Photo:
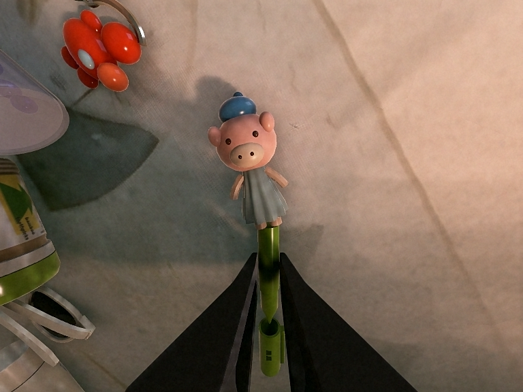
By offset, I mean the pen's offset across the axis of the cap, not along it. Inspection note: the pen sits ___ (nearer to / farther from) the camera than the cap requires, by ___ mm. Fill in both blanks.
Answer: Farther from, 2 mm
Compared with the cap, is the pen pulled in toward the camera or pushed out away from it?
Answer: Pushed out
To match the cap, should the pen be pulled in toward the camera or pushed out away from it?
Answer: Pulled in
